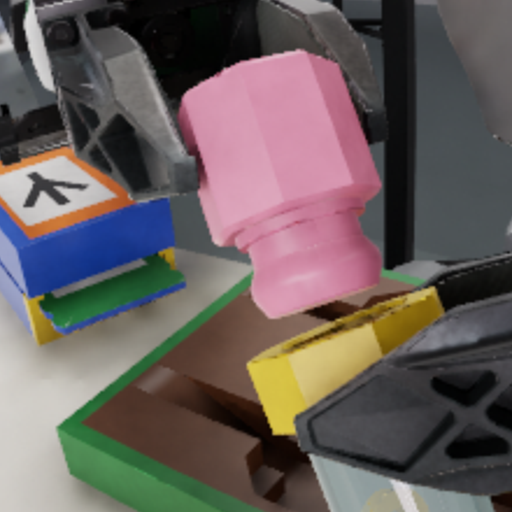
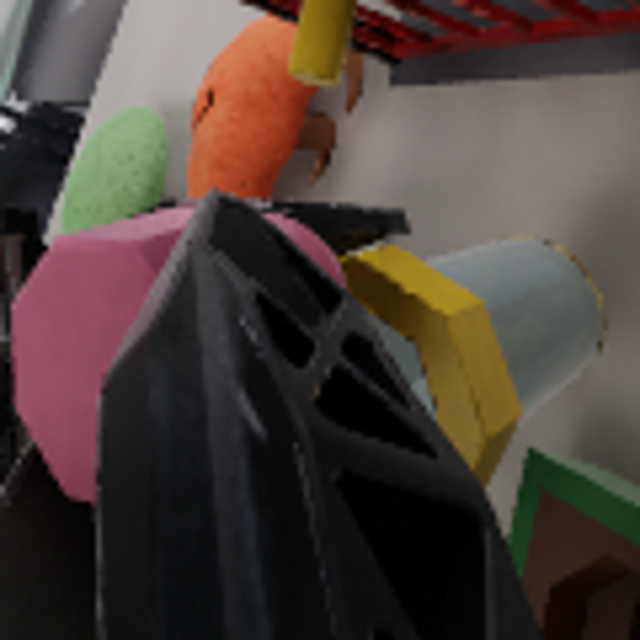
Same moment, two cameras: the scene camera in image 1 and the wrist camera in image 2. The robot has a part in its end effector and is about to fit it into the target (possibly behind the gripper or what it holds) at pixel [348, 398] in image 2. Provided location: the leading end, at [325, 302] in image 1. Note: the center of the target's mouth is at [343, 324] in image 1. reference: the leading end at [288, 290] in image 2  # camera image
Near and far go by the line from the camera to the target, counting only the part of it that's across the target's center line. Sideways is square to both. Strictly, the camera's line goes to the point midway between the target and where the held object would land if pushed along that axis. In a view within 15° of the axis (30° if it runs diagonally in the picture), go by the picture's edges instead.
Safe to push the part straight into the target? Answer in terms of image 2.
Not yet. Tilt the part's tail end 5° toward the top of the picture and 3° nearer to the camera, pivoting on its leading end. Shift the part 15 mm toward the bottom of the picture. Then push it straight in.

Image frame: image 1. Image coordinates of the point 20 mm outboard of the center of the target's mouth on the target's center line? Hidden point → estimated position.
[302, 221]

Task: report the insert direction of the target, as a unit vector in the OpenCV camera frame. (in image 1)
[0.36, 0.93, -0.03]

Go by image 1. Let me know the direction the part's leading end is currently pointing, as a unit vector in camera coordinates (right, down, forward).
[0.30, 0.95, -0.10]

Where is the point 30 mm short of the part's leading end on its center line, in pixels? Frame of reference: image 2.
[144, 353]

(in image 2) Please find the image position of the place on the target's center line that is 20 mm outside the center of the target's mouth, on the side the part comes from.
[268, 437]

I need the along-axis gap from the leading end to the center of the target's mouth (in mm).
5 mm

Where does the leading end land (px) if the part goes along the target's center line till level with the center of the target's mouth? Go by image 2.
[308, 285]

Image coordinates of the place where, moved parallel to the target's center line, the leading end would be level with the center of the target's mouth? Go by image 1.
[337, 333]

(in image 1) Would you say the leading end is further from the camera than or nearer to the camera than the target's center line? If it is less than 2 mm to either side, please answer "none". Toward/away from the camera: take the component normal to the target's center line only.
nearer

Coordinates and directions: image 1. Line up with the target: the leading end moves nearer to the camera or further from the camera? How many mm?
further, 15 mm
